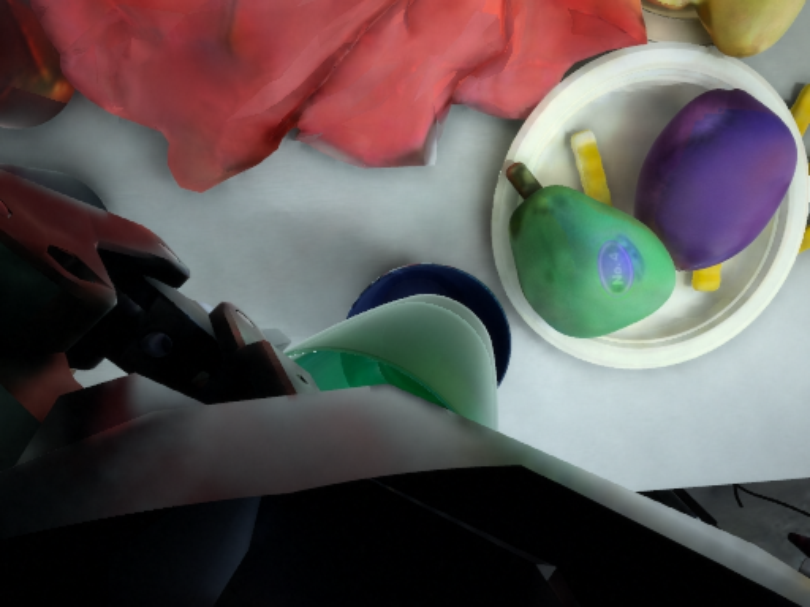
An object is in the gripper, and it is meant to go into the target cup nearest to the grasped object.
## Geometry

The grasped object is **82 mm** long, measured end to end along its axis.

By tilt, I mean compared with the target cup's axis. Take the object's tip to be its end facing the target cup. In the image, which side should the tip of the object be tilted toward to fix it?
Left

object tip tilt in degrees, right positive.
22

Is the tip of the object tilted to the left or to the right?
The tip is tilted to the right.

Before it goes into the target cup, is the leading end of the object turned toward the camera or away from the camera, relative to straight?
toward

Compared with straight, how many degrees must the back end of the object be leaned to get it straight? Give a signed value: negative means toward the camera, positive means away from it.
-5°

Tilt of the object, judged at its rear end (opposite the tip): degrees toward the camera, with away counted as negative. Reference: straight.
-5°

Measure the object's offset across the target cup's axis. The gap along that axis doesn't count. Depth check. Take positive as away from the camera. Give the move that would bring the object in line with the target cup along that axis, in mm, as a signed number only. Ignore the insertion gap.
+4.0

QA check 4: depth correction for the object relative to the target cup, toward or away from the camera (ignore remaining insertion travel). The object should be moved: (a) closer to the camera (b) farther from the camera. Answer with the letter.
b

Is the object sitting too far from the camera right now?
No

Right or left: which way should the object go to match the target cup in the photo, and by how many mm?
Left, 2.7 mm

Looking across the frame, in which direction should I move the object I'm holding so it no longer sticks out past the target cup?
To the left.

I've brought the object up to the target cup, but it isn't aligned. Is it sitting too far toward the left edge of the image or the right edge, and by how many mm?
The right edge, 2.7 mm
